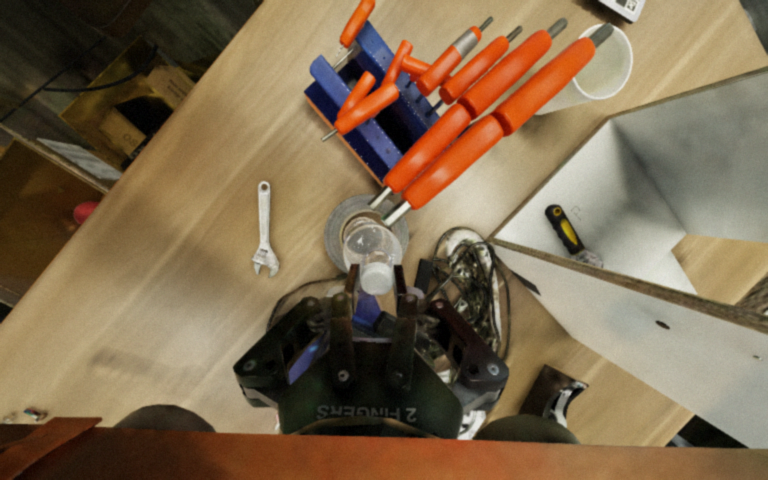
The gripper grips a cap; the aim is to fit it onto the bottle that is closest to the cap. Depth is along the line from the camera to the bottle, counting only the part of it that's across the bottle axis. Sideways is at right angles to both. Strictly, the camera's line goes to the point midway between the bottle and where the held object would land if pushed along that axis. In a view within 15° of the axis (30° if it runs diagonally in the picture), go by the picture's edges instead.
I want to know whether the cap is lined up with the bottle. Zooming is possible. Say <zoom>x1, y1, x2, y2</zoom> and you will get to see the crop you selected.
<zoom>320, 220, 420, 320</zoom>
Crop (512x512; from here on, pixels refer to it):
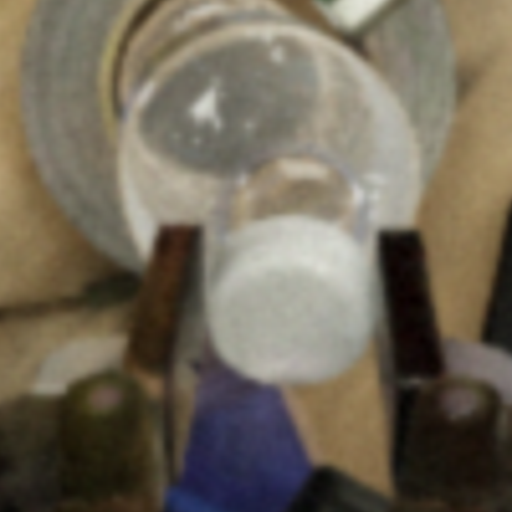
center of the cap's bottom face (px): (291,281)
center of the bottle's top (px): (298,224)
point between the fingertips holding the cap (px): (292,271)
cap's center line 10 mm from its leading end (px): (289,325)
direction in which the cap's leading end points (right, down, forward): [0.00, -0.56, 0.83]
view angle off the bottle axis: 16°
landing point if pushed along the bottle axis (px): (274,237)
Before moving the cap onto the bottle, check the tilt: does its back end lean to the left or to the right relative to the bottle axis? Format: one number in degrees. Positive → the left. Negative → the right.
16
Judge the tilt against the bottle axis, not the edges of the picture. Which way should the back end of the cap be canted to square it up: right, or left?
It should be canted right.
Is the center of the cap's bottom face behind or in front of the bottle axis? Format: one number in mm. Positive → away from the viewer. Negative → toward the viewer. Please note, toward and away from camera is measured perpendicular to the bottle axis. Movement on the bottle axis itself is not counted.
0.4
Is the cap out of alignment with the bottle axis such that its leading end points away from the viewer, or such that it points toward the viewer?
toward
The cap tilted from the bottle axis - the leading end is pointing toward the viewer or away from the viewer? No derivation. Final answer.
toward
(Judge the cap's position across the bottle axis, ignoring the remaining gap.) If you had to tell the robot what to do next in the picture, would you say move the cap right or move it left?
I'd say move it right.
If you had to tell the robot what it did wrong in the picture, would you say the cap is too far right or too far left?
I'd say it's too far left.
